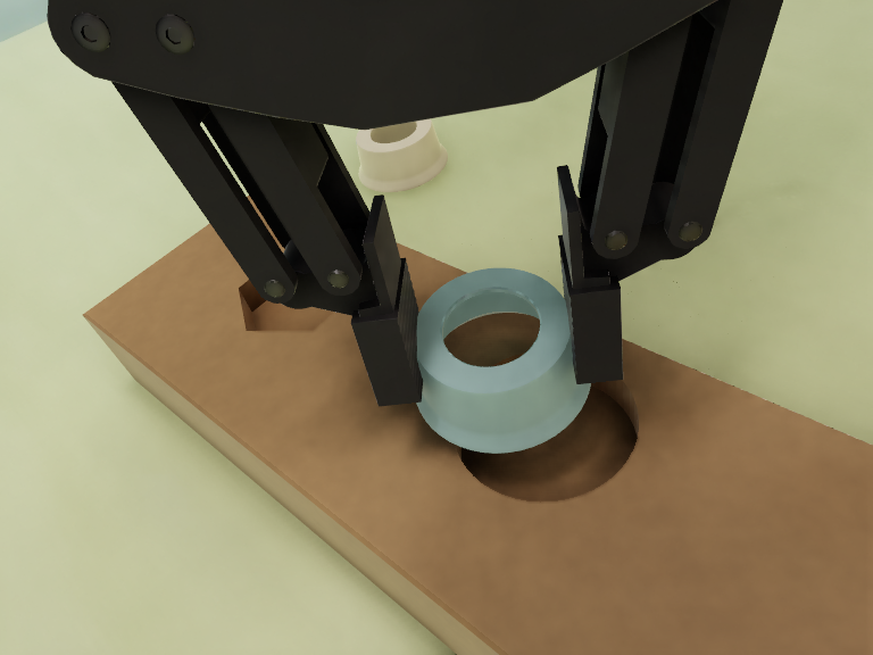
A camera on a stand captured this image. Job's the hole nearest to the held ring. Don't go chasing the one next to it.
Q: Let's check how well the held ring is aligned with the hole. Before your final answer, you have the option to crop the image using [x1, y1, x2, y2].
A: [350, 180, 820, 650]
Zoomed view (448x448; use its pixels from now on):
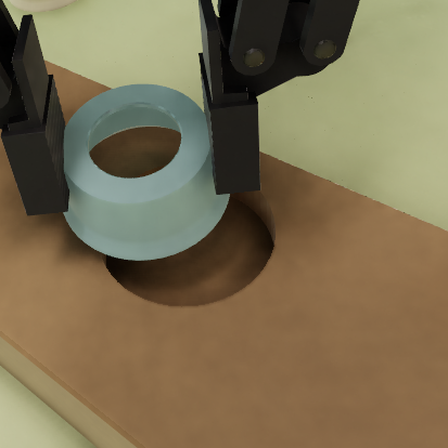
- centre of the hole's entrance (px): (184,227)
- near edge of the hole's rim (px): (200,305)
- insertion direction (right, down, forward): [0.20, 0.68, 0.70]
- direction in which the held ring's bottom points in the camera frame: [0.19, 0.61, 0.77]
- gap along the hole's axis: 6.9 mm
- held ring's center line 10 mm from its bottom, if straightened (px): (136,153)
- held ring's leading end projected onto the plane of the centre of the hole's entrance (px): (148,204)
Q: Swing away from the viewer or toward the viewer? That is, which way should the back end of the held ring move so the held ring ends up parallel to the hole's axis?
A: away
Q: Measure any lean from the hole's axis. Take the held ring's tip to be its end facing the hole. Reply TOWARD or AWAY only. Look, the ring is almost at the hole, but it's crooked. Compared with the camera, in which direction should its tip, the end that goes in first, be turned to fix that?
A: TOWARD
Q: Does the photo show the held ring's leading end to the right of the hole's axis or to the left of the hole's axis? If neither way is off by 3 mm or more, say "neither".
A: left
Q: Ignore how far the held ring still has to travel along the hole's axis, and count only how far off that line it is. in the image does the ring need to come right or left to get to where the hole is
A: right
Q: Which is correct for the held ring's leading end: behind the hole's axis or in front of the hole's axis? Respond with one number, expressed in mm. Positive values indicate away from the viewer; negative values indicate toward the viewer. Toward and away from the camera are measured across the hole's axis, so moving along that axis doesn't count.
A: 7.6
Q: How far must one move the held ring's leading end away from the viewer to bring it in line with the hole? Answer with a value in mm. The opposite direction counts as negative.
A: -7.6
